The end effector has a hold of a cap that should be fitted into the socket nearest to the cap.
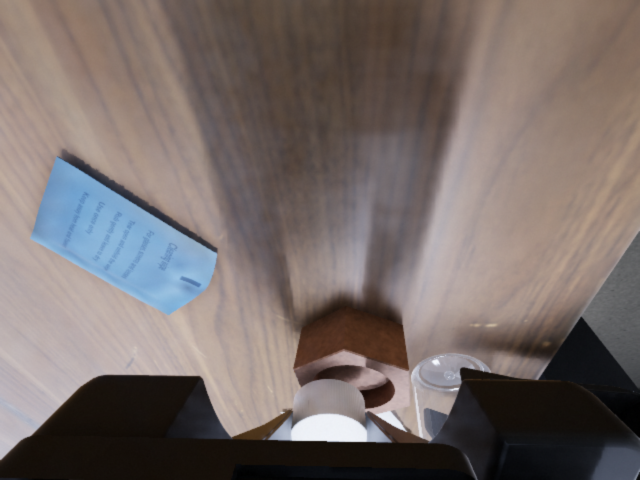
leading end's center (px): (328,403)
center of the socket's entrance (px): (352,388)
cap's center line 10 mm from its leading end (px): (328,422)
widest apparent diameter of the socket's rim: 83 px
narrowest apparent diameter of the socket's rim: 43 px
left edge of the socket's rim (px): (312,384)
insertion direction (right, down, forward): [0.12, -0.57, 0.81]
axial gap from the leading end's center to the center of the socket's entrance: 6 mm
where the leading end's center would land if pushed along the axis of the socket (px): (329,392)
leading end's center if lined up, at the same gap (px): (352,400)

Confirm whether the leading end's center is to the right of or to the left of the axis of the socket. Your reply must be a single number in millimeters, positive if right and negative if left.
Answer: -12

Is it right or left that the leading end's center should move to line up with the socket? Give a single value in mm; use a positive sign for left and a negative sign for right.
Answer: -12

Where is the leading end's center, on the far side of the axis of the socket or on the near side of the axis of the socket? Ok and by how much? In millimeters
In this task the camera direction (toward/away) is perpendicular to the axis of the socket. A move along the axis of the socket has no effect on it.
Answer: 6 mm to the far side

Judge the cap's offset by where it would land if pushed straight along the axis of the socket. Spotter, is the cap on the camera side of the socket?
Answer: No

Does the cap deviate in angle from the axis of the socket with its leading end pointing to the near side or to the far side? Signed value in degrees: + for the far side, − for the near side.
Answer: +10
